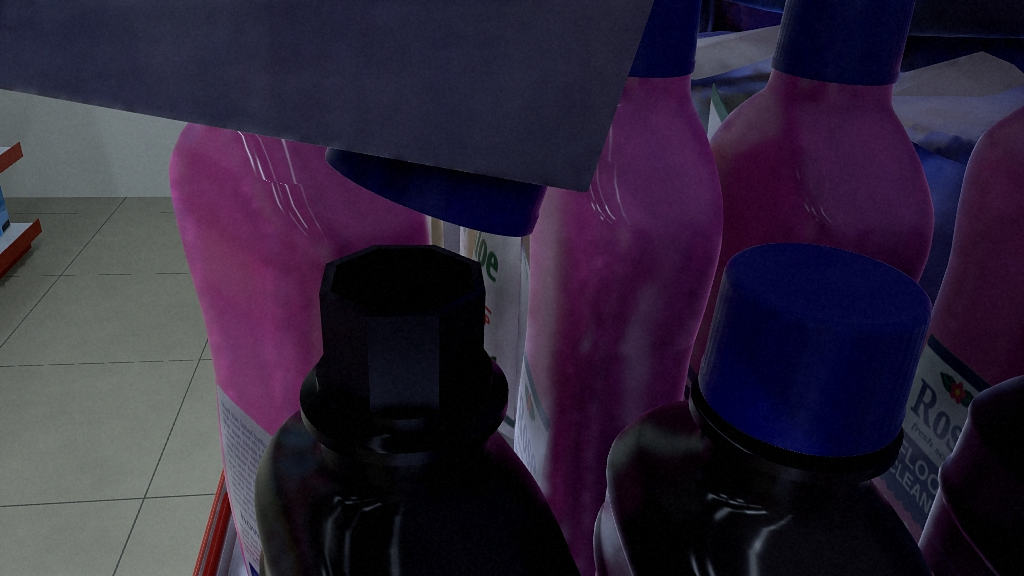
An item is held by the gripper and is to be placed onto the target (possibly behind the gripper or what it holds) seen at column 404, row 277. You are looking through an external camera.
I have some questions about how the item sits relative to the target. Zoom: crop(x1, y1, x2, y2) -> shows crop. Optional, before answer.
crop(230, 90, 650, 510)
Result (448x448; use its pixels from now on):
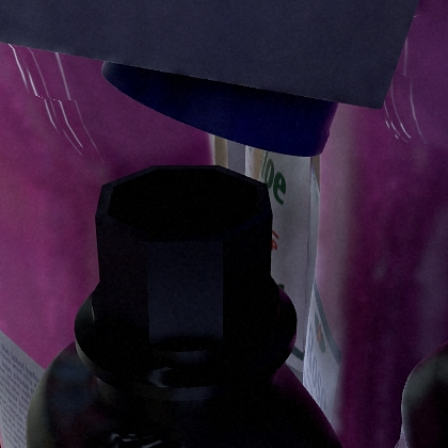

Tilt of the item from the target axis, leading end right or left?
Left

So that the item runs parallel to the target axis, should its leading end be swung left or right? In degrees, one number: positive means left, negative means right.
-19

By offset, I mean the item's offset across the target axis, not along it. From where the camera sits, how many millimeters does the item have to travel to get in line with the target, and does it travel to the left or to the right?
4 mm, to the left

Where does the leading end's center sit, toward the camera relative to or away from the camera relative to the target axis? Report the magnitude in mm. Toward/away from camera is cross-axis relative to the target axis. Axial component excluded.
Away, 2 mm

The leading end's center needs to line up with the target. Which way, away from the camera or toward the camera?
Toward

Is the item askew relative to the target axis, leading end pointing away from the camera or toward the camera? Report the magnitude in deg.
Toward, 9°

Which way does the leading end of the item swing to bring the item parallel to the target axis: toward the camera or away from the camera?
Away
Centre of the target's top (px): (186,199)
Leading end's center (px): (214,110)
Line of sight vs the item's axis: 79°
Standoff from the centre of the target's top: 12 mm
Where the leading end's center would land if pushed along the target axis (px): (214,194)
